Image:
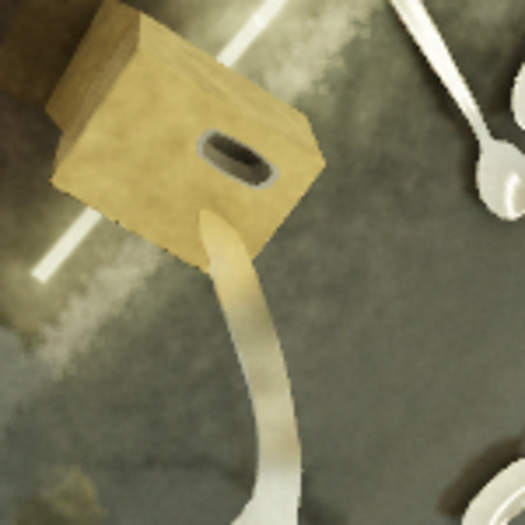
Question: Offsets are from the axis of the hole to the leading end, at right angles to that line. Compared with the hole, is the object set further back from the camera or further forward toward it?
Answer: Further back

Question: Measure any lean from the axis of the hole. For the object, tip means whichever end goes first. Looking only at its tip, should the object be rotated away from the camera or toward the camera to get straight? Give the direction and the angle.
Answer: Toward the camera, 6°

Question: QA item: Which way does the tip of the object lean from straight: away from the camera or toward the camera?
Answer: The tip leans 6° away from the camera.

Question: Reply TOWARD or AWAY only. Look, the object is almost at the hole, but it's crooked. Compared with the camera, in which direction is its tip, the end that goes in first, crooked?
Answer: AWAY

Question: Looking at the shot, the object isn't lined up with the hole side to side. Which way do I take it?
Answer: Right

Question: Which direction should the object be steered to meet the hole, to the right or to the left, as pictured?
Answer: It should be steered to the right.
